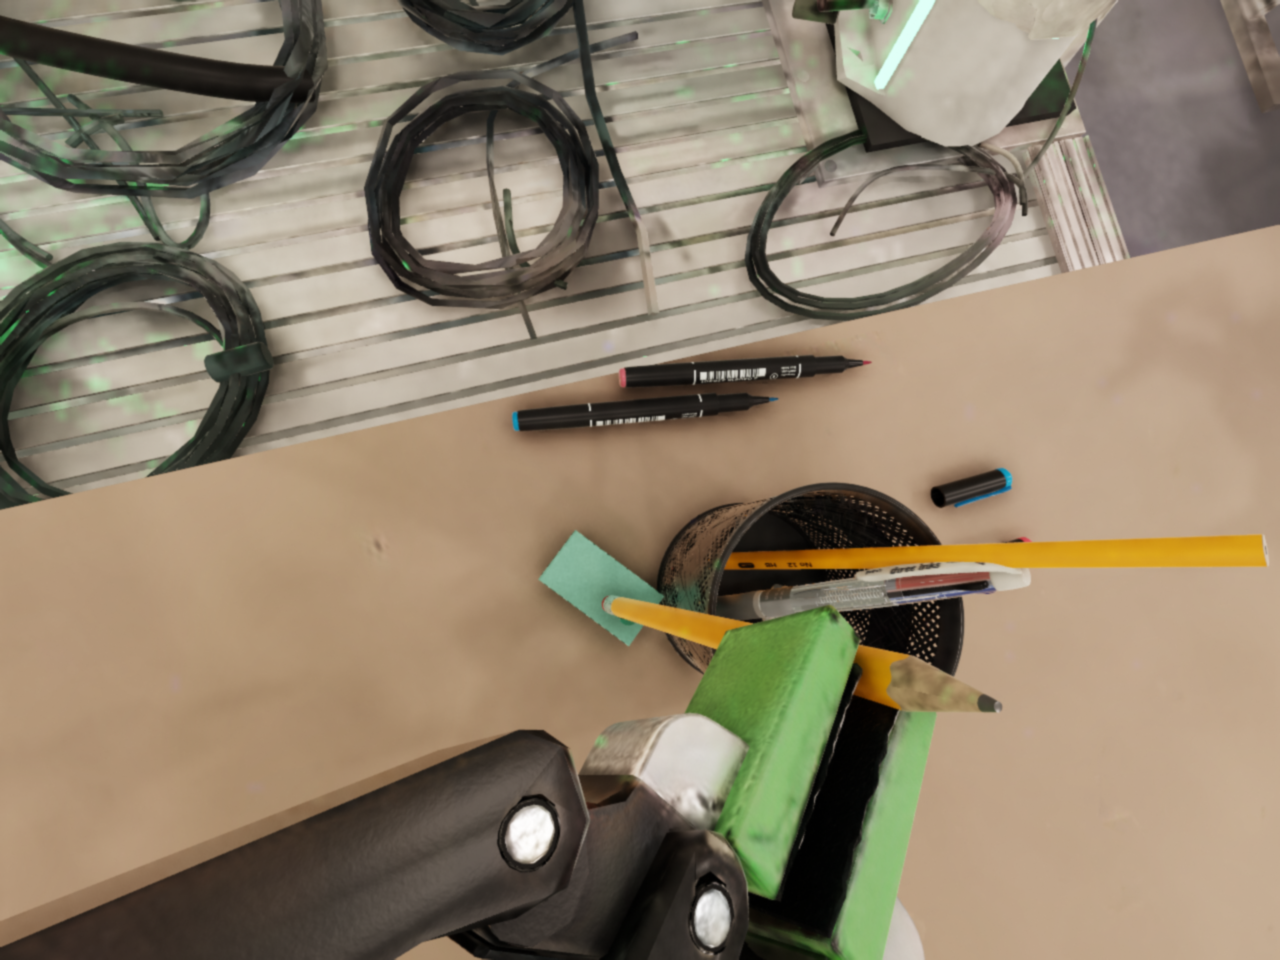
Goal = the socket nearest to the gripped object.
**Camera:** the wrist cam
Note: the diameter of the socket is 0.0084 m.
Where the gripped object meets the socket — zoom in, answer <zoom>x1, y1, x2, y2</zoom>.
<zoom>540, 560, 640, 660</zoom>
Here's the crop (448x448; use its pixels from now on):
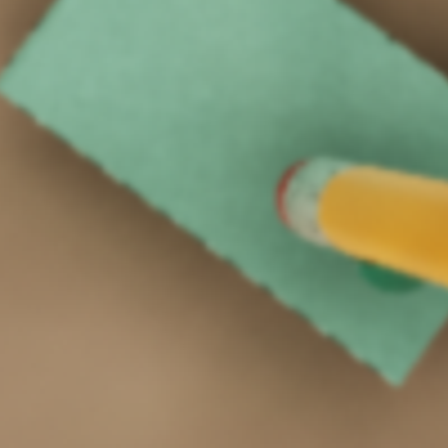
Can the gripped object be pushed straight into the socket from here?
Not yet. Swing the gripped object's rear end 9° to the left, pivoting on its leading end. Move the gripped object 8.2 mm to the right and 4.7 mm toward the bottom of the picture. Then slide it straight in.
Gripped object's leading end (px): (310, 197)
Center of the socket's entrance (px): (398, 246)
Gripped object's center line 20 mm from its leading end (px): (369, 212)
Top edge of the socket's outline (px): (398, 199)
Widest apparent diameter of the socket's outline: 94 px
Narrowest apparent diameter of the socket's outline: 91 px
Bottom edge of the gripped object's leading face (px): (310, 234)
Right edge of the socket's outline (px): (444, 245)
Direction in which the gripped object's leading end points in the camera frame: [-0.29, 0.13, 0.95]
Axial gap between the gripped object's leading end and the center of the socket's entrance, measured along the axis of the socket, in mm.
Hard to tell from nearly end-on: roughly 0 to 16 mm. A look from the side would settle it.
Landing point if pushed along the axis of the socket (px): (308, 194)
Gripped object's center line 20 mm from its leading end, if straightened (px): (330, 220)
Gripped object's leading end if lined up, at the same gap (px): (401, 249)
